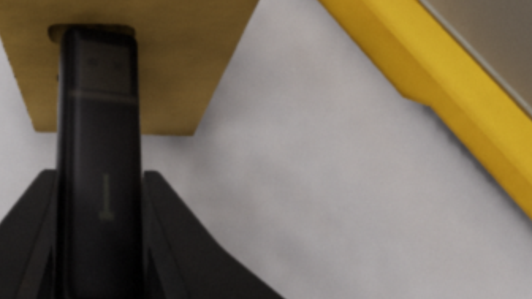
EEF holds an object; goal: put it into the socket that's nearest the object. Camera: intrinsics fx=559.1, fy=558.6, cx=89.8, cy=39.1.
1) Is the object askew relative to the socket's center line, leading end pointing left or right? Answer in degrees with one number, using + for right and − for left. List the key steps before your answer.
Leading end at [98, 36]
50 mm back along its center line: [98, 260]
If it were straight, that would be at [91, 260]
The difference has a component of 7.0 px right
At about 5.03 px/mm, that's 7.0 / 5.03 = 1.4 mm
Its back end leans asin(1.4 / 50) = 2° that way, so its leading end points left
Answer: -2
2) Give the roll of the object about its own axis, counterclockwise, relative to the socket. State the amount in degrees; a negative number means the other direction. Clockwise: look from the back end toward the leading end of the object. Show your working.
Across its leading end, its midline runs from [62, 30] to [133, 42]
Matched to the socket, that would run from [60, 36] to [136, 36]
So it's rolled about 21° clockwise
Answer: -21
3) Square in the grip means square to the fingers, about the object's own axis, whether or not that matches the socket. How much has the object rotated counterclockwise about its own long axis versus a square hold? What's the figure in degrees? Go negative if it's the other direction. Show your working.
Across its leading end, its midline runs from [62, 30] to [133, 42]
Square in the fingers, that would run from [60, 36] to [136, 36]
So it's rolled about 20° clockwise
Answer: -20
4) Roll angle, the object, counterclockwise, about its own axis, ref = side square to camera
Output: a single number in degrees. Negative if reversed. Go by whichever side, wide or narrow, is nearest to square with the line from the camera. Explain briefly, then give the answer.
Across its leading end, its midline runs from [62, 30] to [133, 42]
Square to the camera, that would run from [60, 36] to [136, 36]
So it's rolled about 20° clockwise
Answer: -20
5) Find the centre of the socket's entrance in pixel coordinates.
[91, 35]
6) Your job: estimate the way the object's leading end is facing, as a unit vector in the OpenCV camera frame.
[0.01, -0.89, 0.46]
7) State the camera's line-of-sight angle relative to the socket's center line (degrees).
63°
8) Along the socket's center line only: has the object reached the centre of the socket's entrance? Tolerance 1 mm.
yes
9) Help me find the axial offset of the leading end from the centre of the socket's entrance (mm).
0.5 mm
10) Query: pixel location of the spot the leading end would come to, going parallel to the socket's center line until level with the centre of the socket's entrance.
[98, 34]
